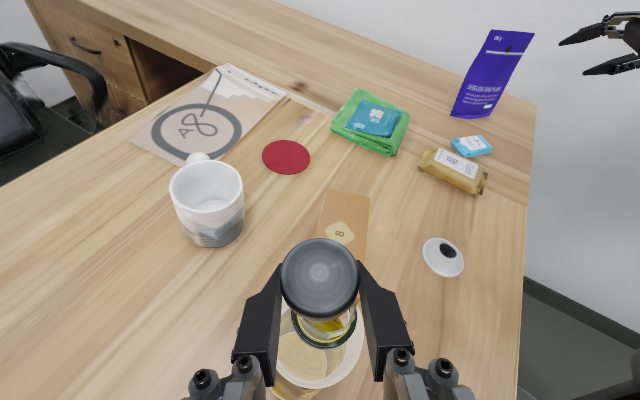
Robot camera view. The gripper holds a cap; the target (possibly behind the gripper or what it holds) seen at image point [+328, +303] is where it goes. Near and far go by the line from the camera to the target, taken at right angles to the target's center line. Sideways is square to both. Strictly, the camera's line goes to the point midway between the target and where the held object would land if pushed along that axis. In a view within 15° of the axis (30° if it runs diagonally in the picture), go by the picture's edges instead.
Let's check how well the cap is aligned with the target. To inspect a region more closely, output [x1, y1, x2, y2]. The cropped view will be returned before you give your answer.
[240, 210, 380, 350]
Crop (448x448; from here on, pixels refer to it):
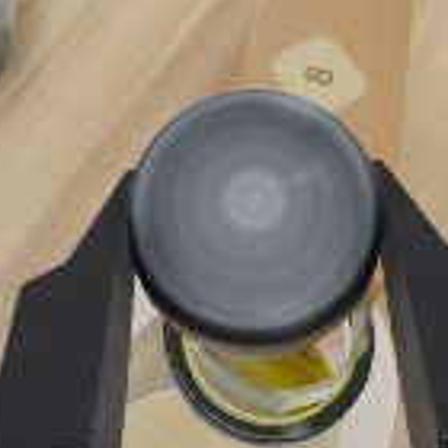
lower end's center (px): (255, 226)
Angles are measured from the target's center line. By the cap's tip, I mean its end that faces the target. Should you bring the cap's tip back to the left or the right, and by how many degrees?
The left, 7°
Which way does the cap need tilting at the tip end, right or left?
Left
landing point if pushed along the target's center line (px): (232, 284)
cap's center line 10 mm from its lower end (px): (254, 207)
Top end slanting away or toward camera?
toward
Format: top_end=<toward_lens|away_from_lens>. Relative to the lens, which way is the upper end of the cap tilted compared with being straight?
top_end=toward_lens
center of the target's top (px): (282, 298)
